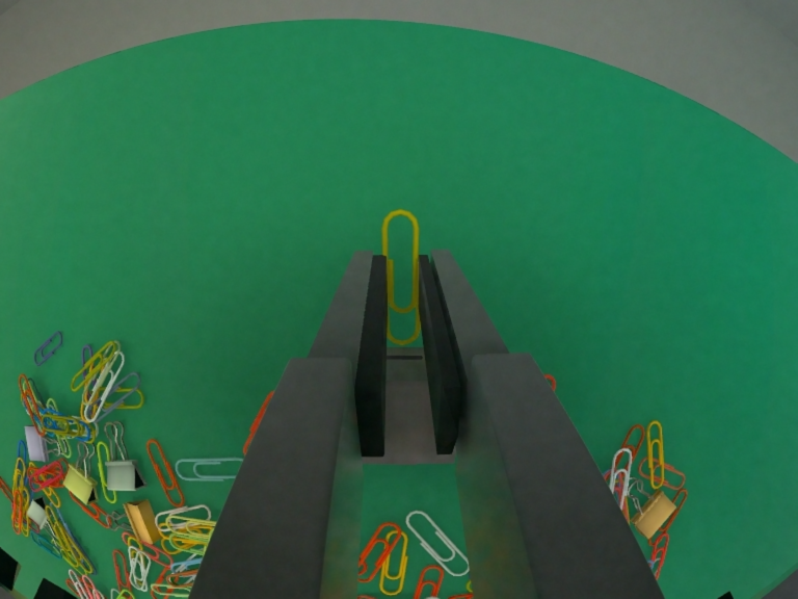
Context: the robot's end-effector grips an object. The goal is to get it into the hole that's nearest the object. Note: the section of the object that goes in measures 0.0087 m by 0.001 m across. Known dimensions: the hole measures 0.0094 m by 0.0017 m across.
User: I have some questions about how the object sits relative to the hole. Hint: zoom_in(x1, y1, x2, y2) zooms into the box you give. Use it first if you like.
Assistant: zoom_in(330, 220, 490, 380)
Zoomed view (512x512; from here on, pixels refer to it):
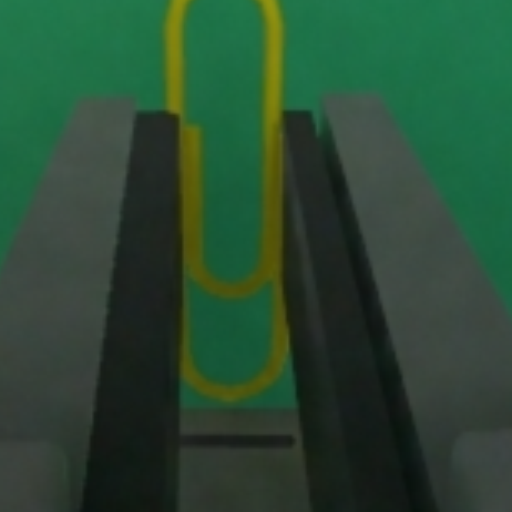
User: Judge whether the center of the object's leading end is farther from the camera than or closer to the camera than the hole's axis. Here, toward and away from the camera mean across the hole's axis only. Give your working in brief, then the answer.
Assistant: Leading end at (229, 401), hole at (233, 440)
Gap along the axis ≈ 1.8 mm
Pushed straight in, it lands at (229, 421)
Its miss has a component of 19.6 px farther from the camera
Scale that way ≈ 7.07 px/mm
Offset = 19.6 / 7.07 = 2.8 mm
=> farther
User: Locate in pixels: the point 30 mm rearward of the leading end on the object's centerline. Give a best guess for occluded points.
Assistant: (231, 5)
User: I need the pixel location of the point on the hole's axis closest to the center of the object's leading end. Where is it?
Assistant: (233, 420)
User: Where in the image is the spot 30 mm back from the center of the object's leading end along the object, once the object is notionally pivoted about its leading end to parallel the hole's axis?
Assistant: (236, 4)
